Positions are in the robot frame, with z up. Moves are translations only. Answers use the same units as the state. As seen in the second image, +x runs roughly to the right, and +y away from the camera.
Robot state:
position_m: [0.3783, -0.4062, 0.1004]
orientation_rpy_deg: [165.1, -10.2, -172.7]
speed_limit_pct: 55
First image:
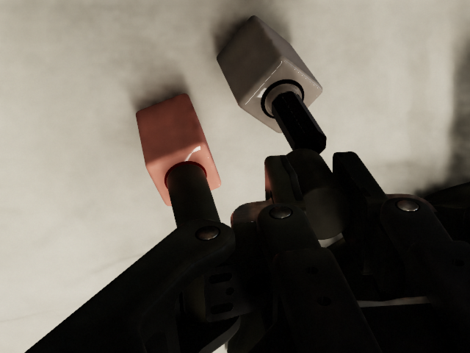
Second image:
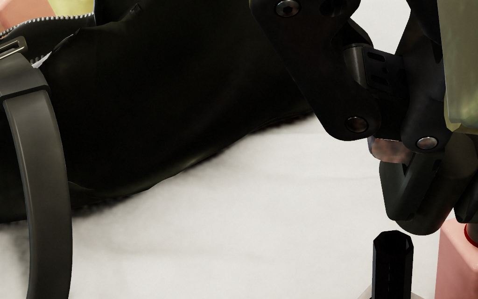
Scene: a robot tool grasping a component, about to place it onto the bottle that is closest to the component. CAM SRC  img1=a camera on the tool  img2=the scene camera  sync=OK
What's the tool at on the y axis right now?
-0.4062
